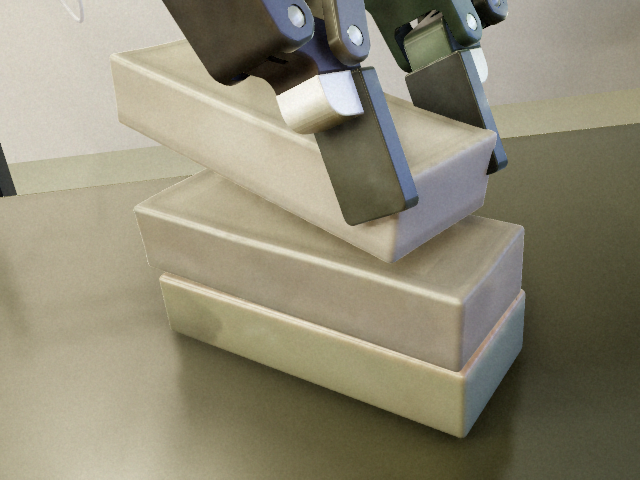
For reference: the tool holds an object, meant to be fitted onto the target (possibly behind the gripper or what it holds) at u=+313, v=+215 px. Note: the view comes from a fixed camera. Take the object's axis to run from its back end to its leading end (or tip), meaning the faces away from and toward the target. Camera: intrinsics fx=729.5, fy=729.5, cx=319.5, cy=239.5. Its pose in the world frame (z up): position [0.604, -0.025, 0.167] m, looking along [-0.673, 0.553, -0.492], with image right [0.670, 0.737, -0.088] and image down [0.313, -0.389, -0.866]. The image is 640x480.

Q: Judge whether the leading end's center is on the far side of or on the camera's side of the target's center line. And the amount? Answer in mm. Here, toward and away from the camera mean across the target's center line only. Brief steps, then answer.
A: Leading end at [285, 162], target at [313, 215]
Gap along the axis ≈ 16.3 mm
Pushed straight on, it lands at [291, 204]
Its miss has a component of 12.9 px away from the camera
Scale that way ≈ 1.31 px/mm
Offset = 12.9 / 1.31 = 9.8 mm
Answer: Far side, 9.8 mm
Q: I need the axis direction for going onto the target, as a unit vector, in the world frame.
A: [0.00, 0.00, -1.00]
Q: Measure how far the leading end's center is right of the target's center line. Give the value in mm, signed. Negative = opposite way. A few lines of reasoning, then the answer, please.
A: Leading end at [285, 162], target at [313, 215]
Gap along the axis ≈ 16.3 mm
Pushed straight on, it lands at [291, 204]
Its miss has a component of 20.6 px left
Scale that way ≈ 2.89 px/mm
Offset = 20.6 / 2.89 = 7.1 mm
Answer: -7.1
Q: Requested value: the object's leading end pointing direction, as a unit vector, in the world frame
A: [-0.13, -0.06, -0.99]
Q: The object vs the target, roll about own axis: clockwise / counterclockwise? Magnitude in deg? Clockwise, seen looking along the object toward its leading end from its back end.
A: Clockwise, 8°
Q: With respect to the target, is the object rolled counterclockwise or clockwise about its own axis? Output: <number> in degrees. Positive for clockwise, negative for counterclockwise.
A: +8
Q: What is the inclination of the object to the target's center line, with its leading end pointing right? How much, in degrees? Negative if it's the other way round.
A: -7
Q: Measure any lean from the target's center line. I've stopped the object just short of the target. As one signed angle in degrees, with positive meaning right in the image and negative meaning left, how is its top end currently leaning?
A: 7°
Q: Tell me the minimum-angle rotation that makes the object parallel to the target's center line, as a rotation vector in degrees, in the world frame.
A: [4, -7, 0]
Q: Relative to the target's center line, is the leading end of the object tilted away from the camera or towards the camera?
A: Away
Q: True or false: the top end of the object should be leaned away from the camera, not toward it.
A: True
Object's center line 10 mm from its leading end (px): [286, 135]
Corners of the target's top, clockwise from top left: [128, 208], [217, 158], [526, 223], [459, 302]
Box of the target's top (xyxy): [128, 158, 526, 302]
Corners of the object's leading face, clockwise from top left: [116, 123], [216, 92], [484, 207], [391, 267]
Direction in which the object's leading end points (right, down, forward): [-0.05, 0.84, 0.54]
